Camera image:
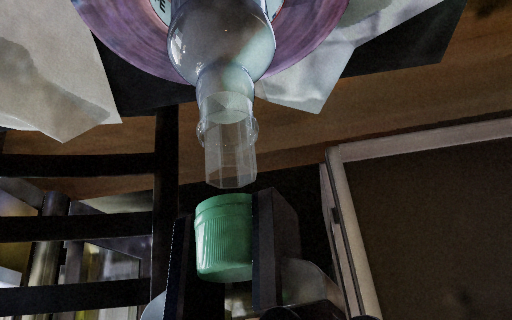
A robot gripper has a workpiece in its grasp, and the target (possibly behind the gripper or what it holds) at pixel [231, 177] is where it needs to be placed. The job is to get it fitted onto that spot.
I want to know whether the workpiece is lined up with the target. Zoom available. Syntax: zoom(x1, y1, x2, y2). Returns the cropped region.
zoom(150, 120, 340, 310)
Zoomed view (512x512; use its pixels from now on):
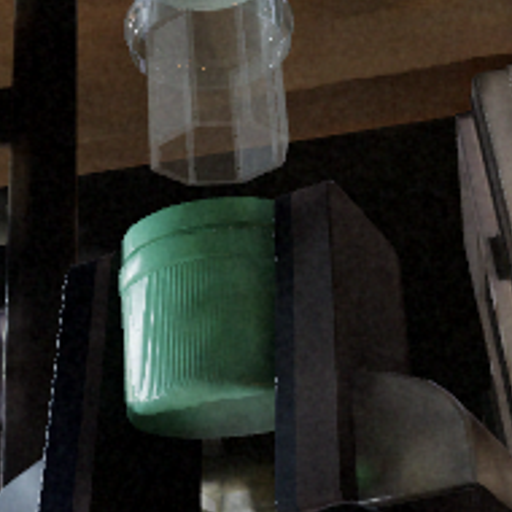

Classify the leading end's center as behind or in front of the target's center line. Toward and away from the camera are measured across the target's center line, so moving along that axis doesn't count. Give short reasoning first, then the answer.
Leading end at (220, 237), target at (218, 154)
Gap along the axis ≈ 14.5 mm
Pushed straight on, it lands at (213, 139)
Its miss has a component of 16.2 px toward the viewer
Scale that way ≈ 3.39 px/mm
Offset = 16.2 / 3.39 = 4.8 mm
Final answer: In front

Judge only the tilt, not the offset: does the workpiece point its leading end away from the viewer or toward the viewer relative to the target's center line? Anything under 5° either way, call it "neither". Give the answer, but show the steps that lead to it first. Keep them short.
Leading end at (220, 237)
20 mm back along its center line: (232, 393)
If it were straight, that would be at (231, 393)
The difference has a component of 0.0 px toward the viewer
At about 2.13 px/mm, that's 0.0 / 2.13 = 0.0 mm
Its rear end leans asin(0.0 / 20) = 0° that way
Final answer: neither
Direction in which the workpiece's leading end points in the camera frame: [-0.11, -0.86, 0.50]
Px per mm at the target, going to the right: 7.1
